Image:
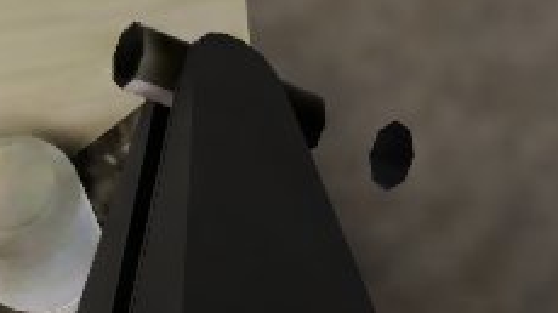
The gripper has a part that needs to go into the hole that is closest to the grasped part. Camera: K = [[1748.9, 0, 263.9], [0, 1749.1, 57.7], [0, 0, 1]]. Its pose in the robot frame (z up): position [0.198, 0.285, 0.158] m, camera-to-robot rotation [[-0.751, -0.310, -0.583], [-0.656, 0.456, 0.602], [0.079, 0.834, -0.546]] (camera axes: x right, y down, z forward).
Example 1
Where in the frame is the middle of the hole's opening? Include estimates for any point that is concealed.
(391, 155)

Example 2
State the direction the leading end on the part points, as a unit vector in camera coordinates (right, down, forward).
[0.80, 0.32, 0.51]

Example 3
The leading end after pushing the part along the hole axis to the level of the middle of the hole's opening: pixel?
(411, 163)

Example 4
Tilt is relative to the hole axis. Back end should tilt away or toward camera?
toward

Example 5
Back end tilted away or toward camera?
away

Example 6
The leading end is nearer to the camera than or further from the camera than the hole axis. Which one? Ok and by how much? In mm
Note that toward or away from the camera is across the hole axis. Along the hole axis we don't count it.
3 mm nearer

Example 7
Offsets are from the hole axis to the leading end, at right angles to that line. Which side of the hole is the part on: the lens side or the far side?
the lens side

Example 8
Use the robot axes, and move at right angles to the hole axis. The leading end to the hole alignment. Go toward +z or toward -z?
-z

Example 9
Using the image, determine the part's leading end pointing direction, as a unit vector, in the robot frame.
[-1.00, -0.07, 0.05]

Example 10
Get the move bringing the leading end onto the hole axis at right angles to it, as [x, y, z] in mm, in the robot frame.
[0.0, 2.0, -1.7]
